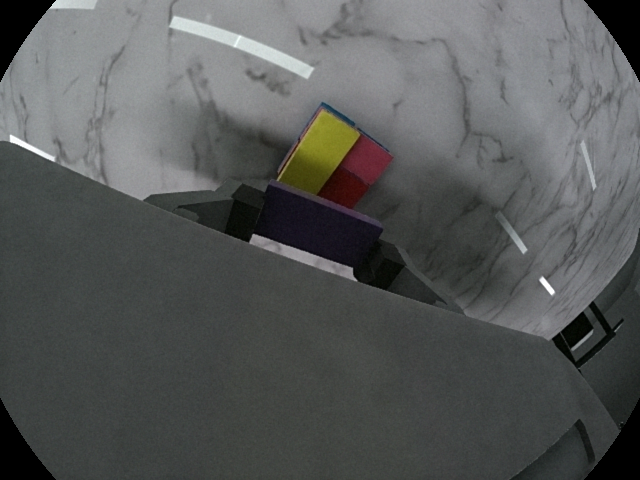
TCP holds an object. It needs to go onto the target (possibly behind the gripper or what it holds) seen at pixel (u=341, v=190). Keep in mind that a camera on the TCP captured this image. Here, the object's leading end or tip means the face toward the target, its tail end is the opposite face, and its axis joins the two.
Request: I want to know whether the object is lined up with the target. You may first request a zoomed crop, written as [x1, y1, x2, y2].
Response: [230, 90, 420, 280]
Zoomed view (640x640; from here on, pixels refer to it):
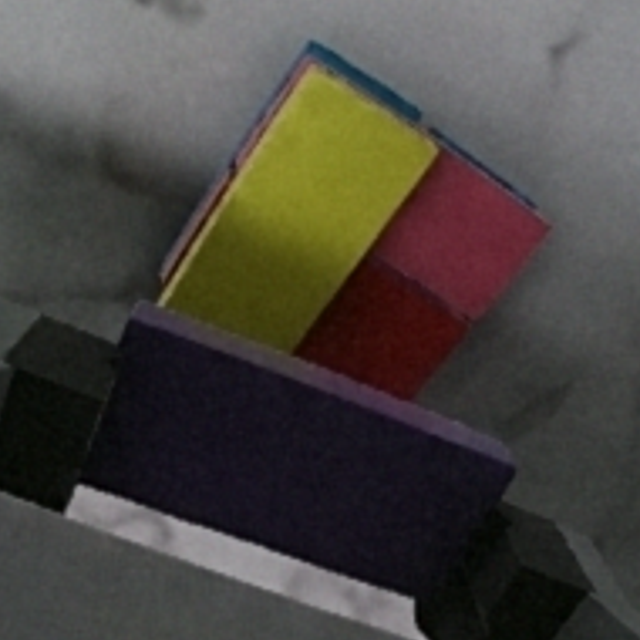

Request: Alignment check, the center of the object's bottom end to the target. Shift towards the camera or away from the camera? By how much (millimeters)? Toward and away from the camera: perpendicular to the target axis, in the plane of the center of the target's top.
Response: away, 7.2 mm

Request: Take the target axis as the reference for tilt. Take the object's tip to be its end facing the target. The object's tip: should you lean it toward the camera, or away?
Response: toward

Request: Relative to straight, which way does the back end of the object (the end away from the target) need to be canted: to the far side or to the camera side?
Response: Far side

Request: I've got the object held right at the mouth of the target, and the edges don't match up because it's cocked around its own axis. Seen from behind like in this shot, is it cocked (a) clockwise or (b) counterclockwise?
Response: b

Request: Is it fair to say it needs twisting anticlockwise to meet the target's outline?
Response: No

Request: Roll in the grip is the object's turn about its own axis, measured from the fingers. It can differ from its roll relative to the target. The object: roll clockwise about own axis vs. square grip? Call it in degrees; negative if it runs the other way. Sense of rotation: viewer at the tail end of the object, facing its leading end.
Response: -1
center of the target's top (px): (375, 339)
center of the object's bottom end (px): (294, 446)
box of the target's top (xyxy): [274, 248, 473, 421]
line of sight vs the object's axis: 26 degrees
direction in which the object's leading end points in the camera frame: [-0.04, -0.50, 0.86]
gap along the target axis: 35.6 mm
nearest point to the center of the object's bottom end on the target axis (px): (416, 475)
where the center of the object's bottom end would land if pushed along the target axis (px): (281, 314)
